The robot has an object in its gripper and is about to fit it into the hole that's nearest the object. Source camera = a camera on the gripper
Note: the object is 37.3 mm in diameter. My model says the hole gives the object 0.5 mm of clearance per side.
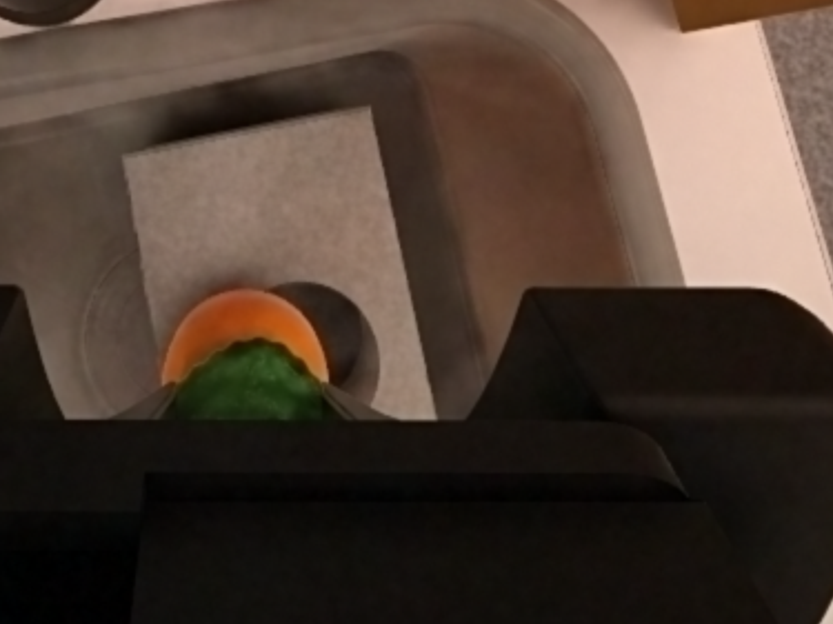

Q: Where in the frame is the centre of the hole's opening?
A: [300, 363]
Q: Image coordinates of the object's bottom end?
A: [245, 368]
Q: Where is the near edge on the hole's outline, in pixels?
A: [289, 282]
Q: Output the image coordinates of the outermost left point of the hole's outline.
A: [221, 376]
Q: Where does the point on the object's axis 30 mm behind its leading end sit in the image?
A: [245, 411]
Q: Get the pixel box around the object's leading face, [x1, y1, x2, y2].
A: [168, 289, 322, 452]
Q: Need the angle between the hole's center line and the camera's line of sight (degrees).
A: 19 deg
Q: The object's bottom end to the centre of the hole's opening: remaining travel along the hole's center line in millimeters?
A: 1.4 mm
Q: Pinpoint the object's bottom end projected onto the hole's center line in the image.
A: [301, 365]
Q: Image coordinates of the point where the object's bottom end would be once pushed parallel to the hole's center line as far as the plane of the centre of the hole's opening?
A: [245, 366]
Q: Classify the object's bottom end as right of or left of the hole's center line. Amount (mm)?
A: left, 13.3 mm
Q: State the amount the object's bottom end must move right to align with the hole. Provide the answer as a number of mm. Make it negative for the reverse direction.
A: 13.3
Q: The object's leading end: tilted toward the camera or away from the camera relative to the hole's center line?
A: away
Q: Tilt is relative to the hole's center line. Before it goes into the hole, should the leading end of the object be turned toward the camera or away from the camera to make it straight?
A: toward
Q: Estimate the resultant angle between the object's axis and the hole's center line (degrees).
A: 3 deg
